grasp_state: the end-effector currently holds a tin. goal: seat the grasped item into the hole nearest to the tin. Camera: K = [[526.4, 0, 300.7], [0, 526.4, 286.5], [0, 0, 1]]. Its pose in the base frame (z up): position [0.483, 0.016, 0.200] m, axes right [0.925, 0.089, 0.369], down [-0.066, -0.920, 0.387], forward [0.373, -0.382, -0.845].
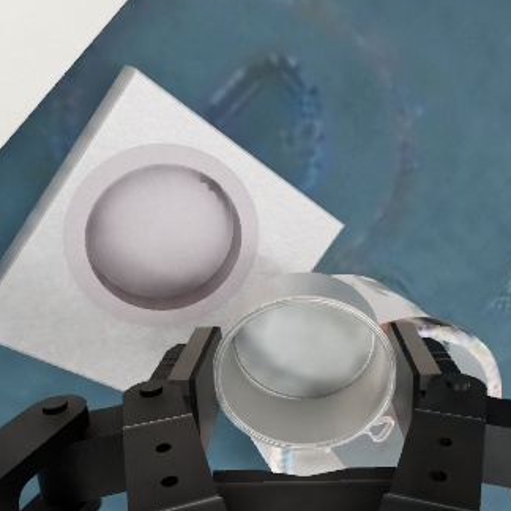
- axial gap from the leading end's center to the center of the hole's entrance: 34 mm
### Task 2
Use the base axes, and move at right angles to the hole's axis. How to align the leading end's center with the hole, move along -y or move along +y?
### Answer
+y
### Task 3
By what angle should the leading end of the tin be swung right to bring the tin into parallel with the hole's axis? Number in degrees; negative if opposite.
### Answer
-21
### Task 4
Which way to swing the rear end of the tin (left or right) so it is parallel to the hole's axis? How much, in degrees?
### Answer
right, 21°
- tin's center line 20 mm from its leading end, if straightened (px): (330, 373)
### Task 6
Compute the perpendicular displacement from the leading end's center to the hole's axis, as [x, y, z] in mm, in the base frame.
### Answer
[-36.0, 21.9, 0.0]
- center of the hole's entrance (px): (167, 241)
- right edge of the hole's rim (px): (241, 232)
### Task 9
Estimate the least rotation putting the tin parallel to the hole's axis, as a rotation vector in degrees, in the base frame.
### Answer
[-3, 21, 0]
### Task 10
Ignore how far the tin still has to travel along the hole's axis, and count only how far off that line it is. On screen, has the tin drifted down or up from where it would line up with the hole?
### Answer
Down
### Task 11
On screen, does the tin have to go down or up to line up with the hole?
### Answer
Up
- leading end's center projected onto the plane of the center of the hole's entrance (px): (268, 294)
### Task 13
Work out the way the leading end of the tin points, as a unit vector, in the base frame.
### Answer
[0.36, 0.05, -0.93]
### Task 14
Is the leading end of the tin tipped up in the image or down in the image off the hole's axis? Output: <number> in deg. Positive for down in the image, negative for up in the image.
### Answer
-1
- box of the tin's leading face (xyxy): [228, 270, 379, 400]
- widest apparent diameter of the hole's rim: 157 px
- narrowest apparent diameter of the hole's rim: 146 px
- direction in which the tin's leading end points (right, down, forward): [-0.01, -0.43, 0.90]
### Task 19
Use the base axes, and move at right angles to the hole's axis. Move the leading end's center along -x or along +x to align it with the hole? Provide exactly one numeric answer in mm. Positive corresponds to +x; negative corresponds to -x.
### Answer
-36
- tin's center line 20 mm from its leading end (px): (304, 377)
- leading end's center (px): (303, 339)
